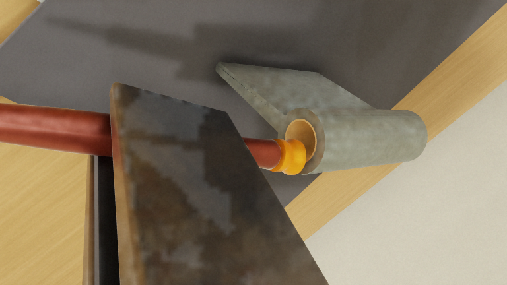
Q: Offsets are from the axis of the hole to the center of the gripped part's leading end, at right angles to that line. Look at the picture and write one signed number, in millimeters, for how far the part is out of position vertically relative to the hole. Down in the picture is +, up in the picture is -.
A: +5.2 mm

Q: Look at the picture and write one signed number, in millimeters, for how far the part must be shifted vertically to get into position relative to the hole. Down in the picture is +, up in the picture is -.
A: -5.2 mm

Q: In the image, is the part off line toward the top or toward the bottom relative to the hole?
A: Toward the bottom

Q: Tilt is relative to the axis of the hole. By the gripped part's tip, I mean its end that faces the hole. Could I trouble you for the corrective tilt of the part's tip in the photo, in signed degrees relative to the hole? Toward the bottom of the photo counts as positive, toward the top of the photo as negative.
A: -8°

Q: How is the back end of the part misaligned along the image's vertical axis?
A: Tilted up
